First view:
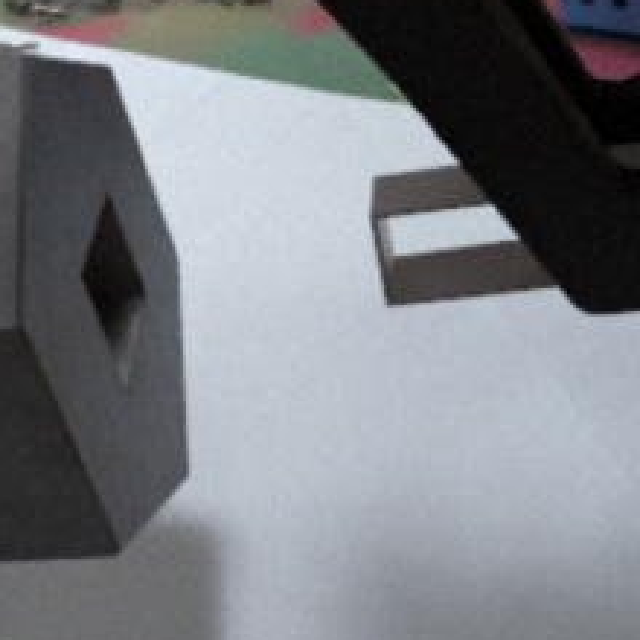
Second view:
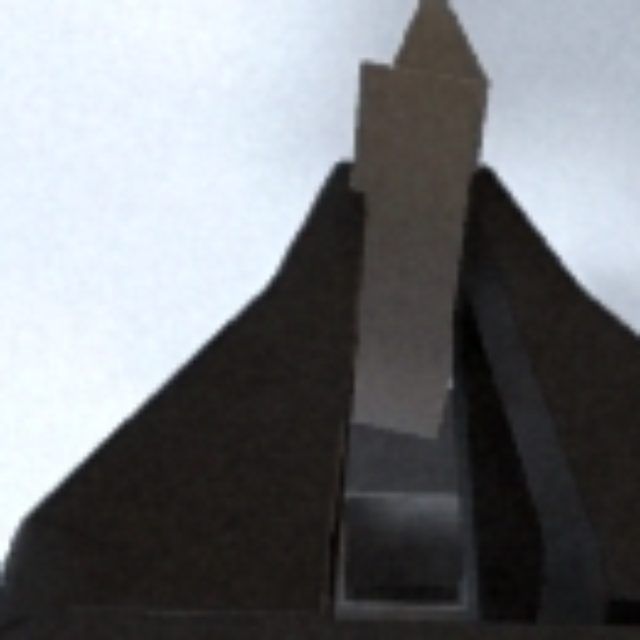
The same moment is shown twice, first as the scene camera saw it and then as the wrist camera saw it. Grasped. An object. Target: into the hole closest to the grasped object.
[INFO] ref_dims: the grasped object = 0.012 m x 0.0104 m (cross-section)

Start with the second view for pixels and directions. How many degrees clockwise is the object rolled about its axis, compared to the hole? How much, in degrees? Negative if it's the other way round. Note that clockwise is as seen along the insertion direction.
12.6
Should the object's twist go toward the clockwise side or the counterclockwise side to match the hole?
counterclockwise
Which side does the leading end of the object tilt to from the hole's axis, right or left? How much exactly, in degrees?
0.2° right
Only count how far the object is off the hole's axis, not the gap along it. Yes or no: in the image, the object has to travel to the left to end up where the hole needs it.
No
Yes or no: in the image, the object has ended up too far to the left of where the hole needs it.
Yes
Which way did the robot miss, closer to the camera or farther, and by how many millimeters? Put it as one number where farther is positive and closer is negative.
+1.6 mm
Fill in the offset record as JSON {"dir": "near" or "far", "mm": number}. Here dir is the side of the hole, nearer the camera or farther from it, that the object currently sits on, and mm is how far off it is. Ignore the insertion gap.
{"dir": "far", "mm": 1.6}
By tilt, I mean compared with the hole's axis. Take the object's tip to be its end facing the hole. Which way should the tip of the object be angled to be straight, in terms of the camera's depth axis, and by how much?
Away from the camera, 1.5°
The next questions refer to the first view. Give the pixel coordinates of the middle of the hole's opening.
[116, 286]
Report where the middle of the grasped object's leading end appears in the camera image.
[379, 240]
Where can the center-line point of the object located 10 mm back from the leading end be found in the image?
[481, 226]
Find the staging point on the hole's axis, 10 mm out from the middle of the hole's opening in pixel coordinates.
[203, 272]
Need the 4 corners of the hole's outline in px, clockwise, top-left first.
[107, 189], [146, 294], [125, 387], [81, 276]
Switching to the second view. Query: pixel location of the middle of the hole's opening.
[412, 549]
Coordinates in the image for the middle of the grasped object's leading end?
[394, 396]
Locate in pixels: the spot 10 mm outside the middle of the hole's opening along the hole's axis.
[417, 503]
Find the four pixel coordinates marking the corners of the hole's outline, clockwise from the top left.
[346, 496], [475, 499], [481, 605], [344, 602]
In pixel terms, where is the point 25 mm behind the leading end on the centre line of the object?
[409, 243]
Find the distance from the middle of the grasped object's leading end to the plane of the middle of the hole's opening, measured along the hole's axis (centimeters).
2.81
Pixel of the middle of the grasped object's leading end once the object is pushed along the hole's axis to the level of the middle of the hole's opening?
[380, 534]
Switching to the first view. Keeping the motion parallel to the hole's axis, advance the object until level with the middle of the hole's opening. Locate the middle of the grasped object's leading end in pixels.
[126, 279]
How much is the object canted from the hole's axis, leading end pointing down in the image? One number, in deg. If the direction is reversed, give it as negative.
-1.3
